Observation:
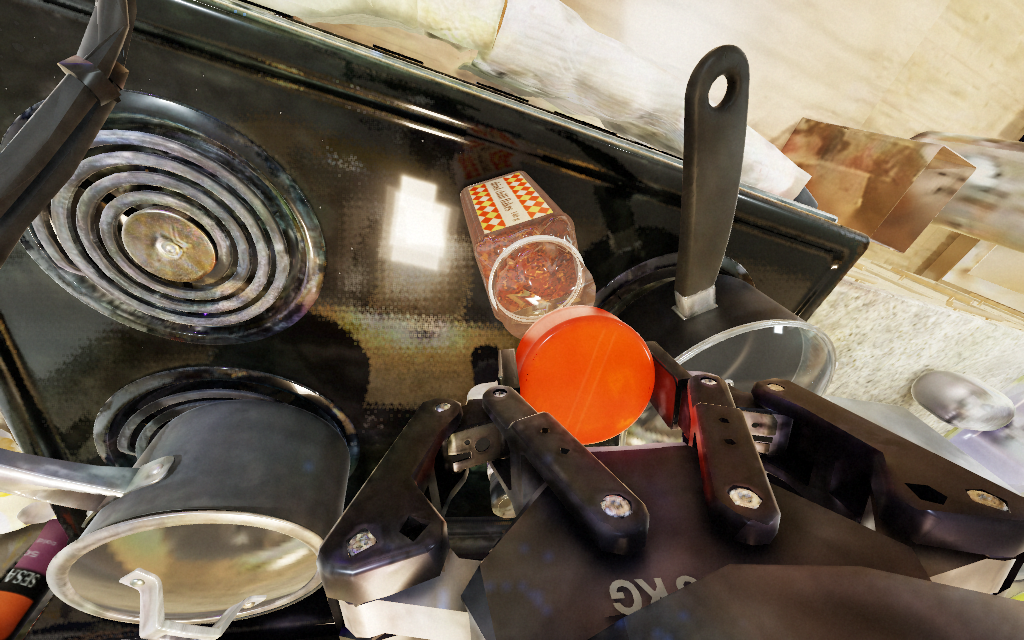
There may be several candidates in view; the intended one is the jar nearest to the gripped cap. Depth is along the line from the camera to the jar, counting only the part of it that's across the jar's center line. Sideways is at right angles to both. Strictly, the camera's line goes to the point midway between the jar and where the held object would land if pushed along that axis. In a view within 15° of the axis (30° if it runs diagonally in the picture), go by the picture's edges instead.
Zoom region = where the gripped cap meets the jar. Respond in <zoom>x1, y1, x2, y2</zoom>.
<zoom>480, 180, 760, 460</zoom>
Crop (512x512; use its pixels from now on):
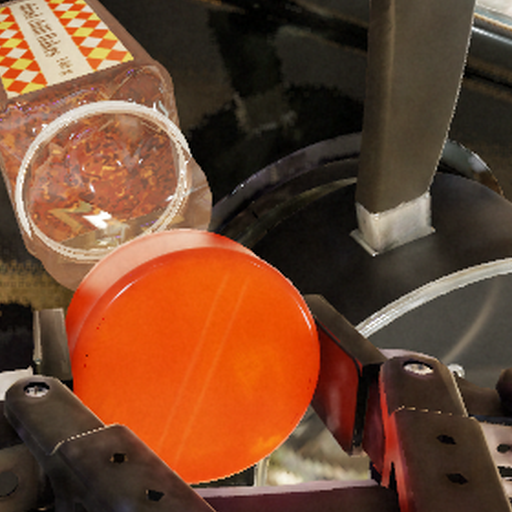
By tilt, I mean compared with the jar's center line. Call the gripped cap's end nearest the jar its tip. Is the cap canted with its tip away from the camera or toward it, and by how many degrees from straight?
Tip away from the camera, 21°
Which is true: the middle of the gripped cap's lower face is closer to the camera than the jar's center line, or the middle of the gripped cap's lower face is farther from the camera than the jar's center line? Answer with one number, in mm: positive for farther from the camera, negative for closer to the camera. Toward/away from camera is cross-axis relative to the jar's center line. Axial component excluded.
15.0
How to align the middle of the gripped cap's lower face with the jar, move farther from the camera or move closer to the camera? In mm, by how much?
closer, 15.0 mm
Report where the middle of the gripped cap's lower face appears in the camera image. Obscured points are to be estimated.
(174,338)
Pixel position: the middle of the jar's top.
(124,224)
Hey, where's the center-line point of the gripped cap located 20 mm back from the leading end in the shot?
(197,370)
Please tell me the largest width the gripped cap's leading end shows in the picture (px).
228 px
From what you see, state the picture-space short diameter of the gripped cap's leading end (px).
207 px
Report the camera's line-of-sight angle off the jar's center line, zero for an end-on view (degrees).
35°
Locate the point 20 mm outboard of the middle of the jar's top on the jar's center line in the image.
(145,265)
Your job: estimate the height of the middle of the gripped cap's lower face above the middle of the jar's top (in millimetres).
32.4 mm
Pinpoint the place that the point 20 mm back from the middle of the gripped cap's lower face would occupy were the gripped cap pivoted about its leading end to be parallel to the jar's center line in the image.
(204,397)
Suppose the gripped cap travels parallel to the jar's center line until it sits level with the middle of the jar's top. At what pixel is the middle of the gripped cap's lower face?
(138,265)
